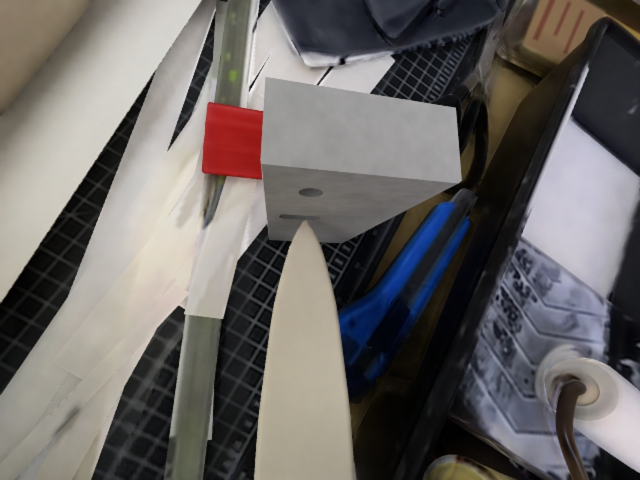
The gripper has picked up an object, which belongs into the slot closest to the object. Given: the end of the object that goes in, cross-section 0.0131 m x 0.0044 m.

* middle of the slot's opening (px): [300, 217]
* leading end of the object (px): [305, 220]
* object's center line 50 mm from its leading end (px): [304, 374]
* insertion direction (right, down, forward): [0.02, -0.99, 0.16]
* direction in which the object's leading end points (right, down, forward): [-0.02, -0.92, 0.38]
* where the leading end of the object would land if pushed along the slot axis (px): [305, 216]
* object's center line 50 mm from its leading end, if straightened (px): [301, 365]
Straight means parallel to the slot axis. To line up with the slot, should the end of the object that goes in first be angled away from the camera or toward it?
toward
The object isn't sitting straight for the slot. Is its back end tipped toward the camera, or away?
Toward
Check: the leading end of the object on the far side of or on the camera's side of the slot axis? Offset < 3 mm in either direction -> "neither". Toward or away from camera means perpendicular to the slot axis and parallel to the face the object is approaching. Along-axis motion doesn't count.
neither
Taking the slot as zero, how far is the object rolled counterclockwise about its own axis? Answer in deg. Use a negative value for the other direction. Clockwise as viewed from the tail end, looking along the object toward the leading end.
8
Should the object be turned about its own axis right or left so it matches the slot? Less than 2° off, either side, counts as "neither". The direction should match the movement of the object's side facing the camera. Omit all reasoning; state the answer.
right
